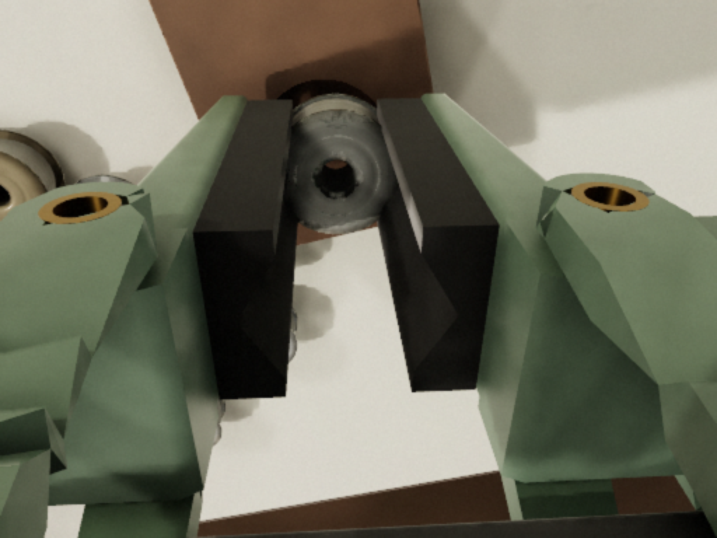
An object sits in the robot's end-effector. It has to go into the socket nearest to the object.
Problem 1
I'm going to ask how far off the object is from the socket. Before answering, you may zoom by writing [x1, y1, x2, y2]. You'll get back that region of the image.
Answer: [170, 20, 460, 310]
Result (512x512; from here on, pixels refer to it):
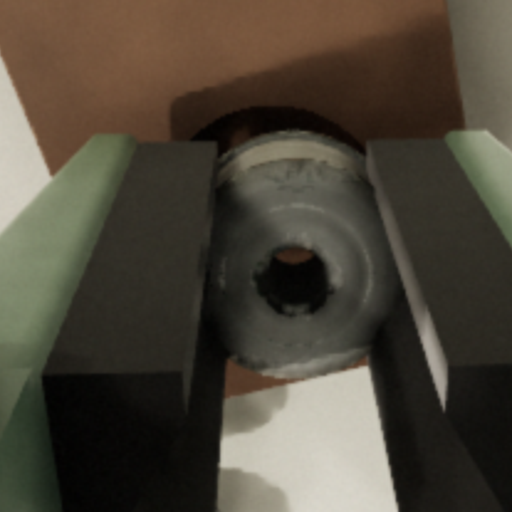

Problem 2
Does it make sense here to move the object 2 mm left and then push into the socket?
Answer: Not yet. Tilt the object's rear end 5 degrees away from the camera, pivoting on its leading end. Then make that move, and guide it straight in.

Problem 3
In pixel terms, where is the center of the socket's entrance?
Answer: (274, 218)

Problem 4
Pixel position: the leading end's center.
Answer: (293, 235)

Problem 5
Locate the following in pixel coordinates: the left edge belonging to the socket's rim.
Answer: (161, 226)

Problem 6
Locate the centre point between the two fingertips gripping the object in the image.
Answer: (295, 253)

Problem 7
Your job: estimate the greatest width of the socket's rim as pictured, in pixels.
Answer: 225

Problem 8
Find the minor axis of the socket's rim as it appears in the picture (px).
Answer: 211

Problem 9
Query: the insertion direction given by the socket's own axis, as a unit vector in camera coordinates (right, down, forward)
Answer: [-0.07, -0.58, 0.81]

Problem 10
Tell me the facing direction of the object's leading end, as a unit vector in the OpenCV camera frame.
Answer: [-0.06, -0.51, 0.86]

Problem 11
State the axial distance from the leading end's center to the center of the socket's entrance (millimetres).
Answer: 6

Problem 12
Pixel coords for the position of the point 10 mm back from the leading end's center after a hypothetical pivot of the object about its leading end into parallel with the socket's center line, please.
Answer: (297, 279)

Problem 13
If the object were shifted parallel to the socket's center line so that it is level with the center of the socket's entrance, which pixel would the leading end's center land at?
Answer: (291, 211)

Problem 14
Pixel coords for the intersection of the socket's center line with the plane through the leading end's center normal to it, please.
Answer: (275, 242)
